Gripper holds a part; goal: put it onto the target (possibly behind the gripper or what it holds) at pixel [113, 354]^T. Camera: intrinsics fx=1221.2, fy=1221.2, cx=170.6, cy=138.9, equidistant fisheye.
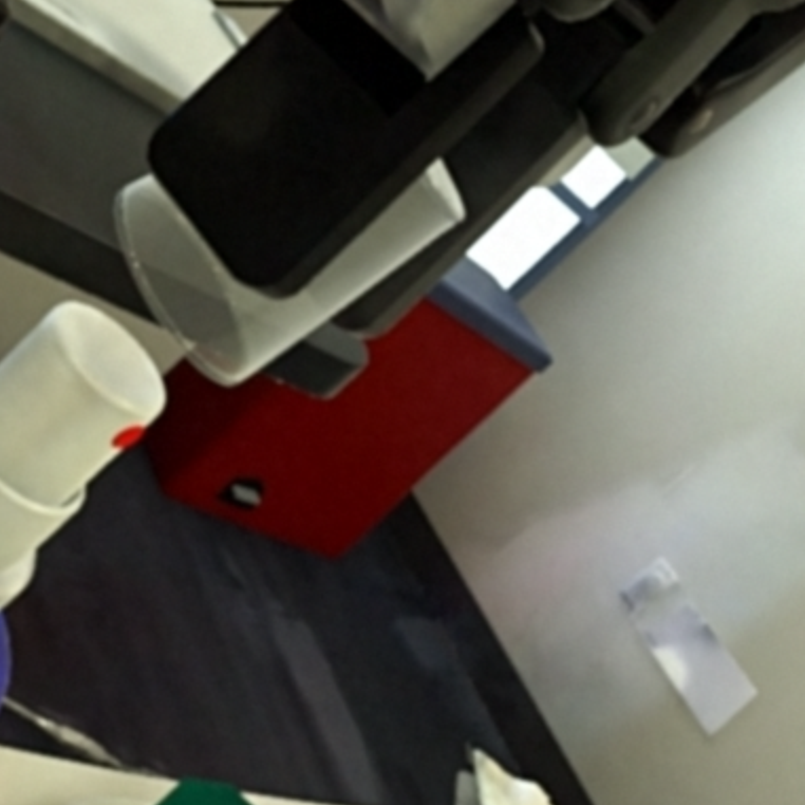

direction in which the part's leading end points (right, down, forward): [-0.82, 0.51, 0.27]
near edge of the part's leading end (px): (152, 313)
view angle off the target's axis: 66 degrees

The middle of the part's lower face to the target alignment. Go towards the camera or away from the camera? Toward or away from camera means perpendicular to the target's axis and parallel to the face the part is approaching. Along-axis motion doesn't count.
away

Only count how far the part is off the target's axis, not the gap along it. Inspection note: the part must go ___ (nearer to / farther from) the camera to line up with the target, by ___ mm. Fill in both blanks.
Farther from, 1.8 mm
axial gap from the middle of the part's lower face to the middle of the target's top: 1.31 cm
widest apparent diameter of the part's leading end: 226 px
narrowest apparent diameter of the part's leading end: 73 px
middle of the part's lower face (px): (182, 284)

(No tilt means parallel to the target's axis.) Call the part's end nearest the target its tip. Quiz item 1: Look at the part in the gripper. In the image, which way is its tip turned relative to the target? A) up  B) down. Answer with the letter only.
A

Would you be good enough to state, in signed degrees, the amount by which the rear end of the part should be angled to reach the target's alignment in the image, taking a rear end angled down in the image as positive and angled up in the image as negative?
-13°
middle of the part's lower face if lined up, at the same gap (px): (187, 282)
